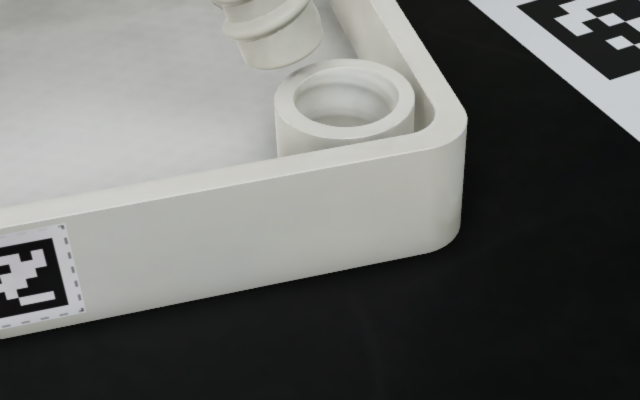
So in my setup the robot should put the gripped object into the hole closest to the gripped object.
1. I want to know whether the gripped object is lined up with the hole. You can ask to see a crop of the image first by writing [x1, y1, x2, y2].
[110, 0, 440, 330]
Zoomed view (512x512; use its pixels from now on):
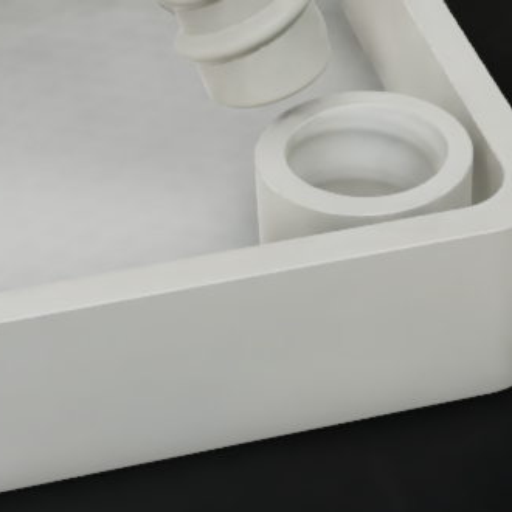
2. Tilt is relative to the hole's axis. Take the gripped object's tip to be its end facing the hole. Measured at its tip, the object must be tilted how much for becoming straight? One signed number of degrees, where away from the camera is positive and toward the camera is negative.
+4°
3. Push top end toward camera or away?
toward
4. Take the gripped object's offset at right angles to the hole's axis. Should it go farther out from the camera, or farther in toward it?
Farther in toward the camera, 14.1 mm.
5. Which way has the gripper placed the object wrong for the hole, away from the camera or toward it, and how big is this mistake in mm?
Away from the camera, 14.1 mm.
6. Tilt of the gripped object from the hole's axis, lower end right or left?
right
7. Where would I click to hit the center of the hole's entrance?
(366, 149)
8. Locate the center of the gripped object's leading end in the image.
(271, 75)
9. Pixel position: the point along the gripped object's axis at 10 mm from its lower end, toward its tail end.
(249, 19)
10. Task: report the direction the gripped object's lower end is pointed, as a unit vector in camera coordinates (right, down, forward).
[0.30, 0.77, 0.57]
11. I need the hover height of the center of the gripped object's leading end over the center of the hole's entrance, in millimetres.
4.8 mm
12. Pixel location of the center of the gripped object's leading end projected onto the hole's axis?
(365, 122)
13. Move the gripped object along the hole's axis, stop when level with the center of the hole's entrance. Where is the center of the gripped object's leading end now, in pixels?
(272, 101)
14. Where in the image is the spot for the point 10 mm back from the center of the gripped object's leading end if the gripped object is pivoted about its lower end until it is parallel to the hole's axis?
(267, 18)
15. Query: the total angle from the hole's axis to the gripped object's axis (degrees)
16 degrees
